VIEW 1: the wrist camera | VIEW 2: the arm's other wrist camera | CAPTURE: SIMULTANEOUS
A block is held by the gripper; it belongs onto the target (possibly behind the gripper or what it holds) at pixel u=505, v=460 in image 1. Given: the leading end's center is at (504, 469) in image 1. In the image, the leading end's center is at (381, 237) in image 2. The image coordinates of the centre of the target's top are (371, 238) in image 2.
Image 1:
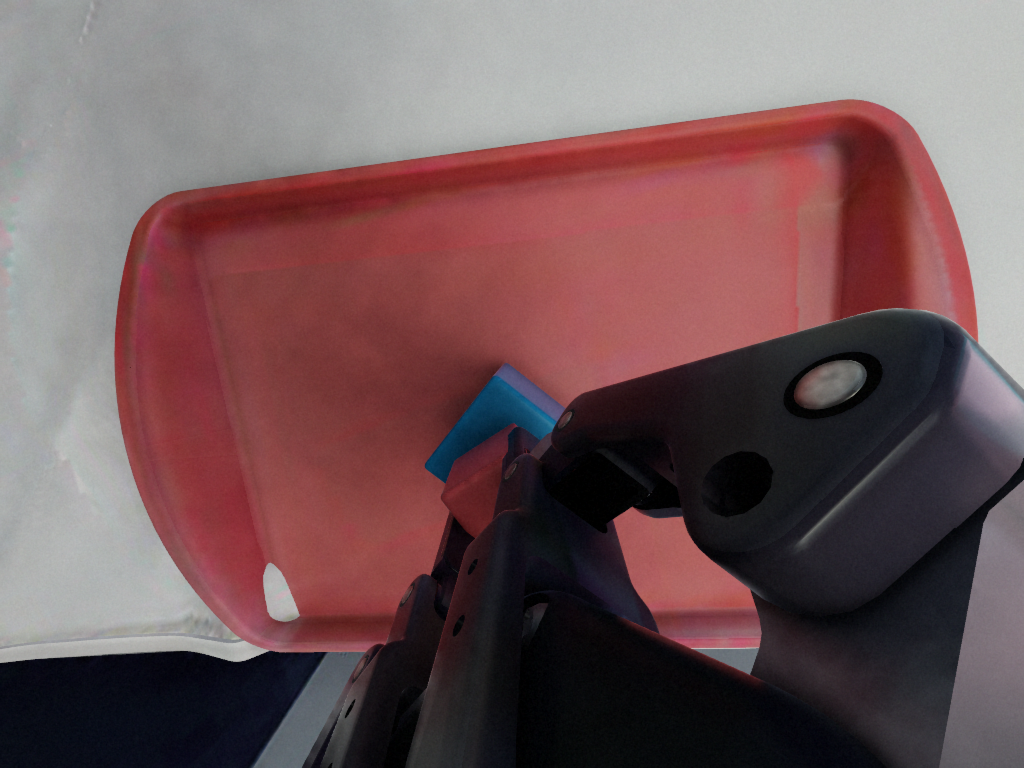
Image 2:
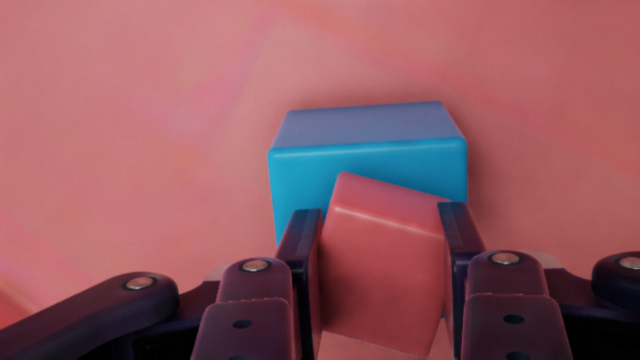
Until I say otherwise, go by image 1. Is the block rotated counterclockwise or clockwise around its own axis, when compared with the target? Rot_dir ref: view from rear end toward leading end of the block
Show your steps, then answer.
Across its leading end, its midline runs from (474, 488) to (534, 450)
Matched to the target, that would run from (482, 496) to (526, 442)
So it's rolled about 18° clockwise
Answer: Clockwise
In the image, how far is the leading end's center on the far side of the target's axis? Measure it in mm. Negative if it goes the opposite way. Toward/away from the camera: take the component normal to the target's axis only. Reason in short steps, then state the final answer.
Image 1: leading end at (504, 469), target at (505, 460)
Image 2: leading end at (381, 237), target at (371, 238)
Let g be the gap along the axis, d the offset away from image 1's camera, and s the offset to the right in image 1
s ≈ 0.1 mm
In image 1 it looks 3.6 mm out along the axis: 0.39 g + 0.92 d = 3.6
In image 2 it looks -0.1 mm out along the axis: 0.4 g - 0.39 d - 0.83 s = -0.1
Solving: g = 2.7 mm, d = 2.8 mm
Answer: 2.8
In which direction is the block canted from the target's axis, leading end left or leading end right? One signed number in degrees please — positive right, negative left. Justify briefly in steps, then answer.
Leading end at (504, 469)
10 mm back along its center line: (503, 481)
If it were straight, that would be at (501, 480)
The difference has a component of 2.3 px right
At about 2.71 px/mm, that's 2.3 / 2.71 = 0.8 mm
Its rear end leans asin(0.8 / 10) = 5° that way, so its leading end points left
Answer: -5
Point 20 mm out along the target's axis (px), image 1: (500, 483)
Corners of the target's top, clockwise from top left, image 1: (494, 374), (594, 452), (516, 539), (421, 467)
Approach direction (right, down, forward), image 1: [0.07, -0.17, 0.98]
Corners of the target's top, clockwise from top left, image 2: (265, 151), (467, 139), (469, 319), (284, 327)
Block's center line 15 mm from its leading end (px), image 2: (380, 259)
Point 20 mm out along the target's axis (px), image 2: (373, 273)
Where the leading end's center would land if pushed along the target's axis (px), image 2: (380, 233)
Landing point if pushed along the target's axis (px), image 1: (504, 466)
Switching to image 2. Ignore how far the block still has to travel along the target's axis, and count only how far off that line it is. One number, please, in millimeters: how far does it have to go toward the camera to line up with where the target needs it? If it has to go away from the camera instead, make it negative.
-1.3 mm
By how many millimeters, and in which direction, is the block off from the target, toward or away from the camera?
1.3 mm toward the camera
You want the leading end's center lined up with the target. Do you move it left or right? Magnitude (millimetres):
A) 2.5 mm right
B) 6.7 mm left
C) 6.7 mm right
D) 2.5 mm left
D
